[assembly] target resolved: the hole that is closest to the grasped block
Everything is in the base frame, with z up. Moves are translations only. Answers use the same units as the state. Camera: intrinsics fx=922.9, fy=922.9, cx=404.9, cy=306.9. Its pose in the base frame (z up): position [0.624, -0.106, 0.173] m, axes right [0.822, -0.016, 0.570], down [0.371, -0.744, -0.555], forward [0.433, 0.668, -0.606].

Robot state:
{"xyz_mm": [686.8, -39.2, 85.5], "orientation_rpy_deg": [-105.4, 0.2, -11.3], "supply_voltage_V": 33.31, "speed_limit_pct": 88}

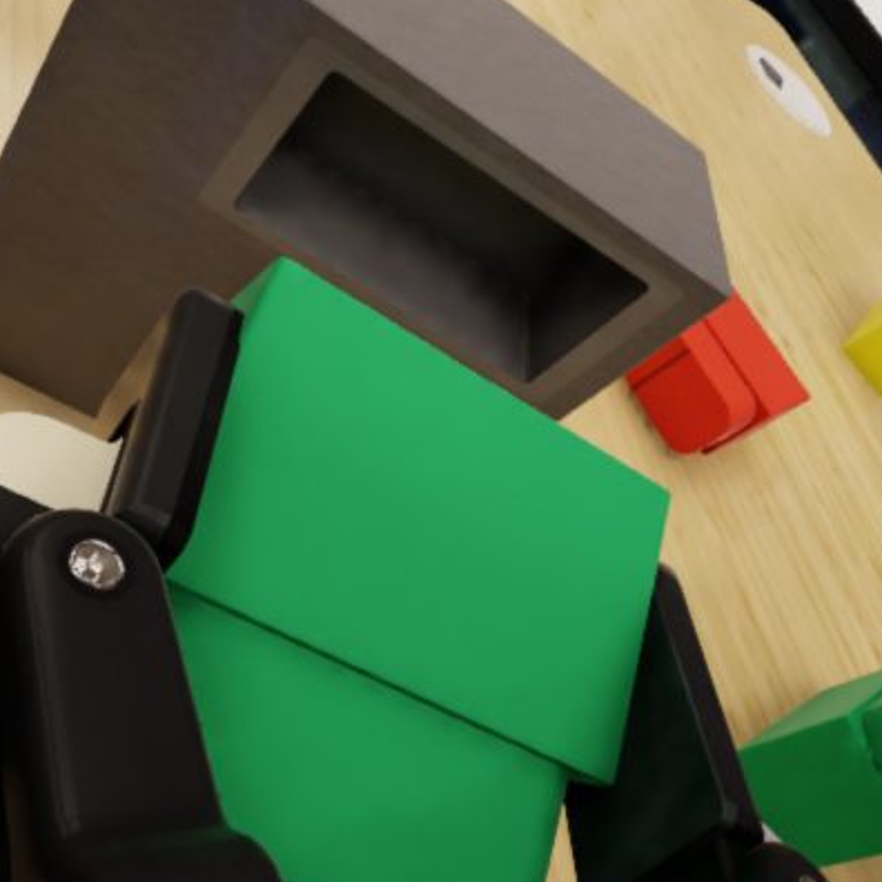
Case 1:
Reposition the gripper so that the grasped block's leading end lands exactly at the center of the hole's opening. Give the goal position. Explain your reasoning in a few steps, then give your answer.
Now at [686.8, -39.2, 85.5]
Move by [4.6, 36.0, -1.3]
x: 686.8 + 4.6 = 691.4
y: -39.2 + 36.0 = -3.2
z: 85.5 - 1.3 = 84.2
=> [691.4, -3.2, 84.2]
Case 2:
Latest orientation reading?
[-105.4, 0.2, -11.3]
